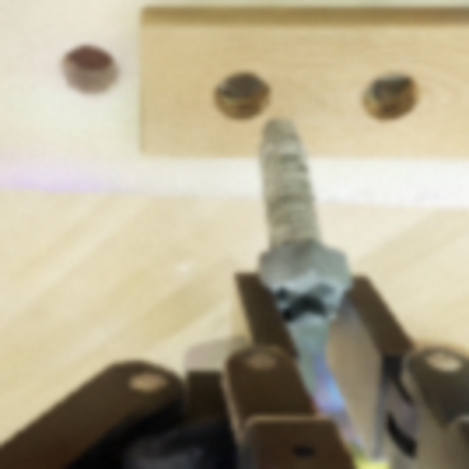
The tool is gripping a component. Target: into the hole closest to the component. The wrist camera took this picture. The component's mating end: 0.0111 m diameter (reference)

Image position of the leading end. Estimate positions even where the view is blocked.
(278, 128)

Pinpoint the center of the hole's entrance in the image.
(242, 97)

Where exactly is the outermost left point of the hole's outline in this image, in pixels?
(214, 101)

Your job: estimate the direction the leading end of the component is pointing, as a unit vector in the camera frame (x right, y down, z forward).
[0.01, -0.79, 0.61]

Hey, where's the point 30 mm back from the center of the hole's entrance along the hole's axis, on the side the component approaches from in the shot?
(249, 177)

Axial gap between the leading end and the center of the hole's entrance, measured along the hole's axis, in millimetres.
8.3 mm

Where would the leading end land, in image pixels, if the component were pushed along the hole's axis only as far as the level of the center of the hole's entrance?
(275, 107)

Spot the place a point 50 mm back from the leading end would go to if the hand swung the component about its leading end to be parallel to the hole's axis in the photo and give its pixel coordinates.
(300, 283)

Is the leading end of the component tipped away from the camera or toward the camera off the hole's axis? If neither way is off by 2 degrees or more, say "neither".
toward

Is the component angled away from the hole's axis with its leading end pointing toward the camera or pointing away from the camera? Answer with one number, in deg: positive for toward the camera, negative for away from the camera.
6

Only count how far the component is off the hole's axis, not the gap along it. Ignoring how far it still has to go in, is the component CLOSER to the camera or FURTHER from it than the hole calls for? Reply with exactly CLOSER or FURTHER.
FURTHER

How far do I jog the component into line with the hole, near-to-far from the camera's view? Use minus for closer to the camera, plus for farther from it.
-4.6 mm

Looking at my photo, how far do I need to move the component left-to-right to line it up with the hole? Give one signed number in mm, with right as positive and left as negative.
-7.9 mm

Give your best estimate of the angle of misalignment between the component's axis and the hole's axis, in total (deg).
6 degrees
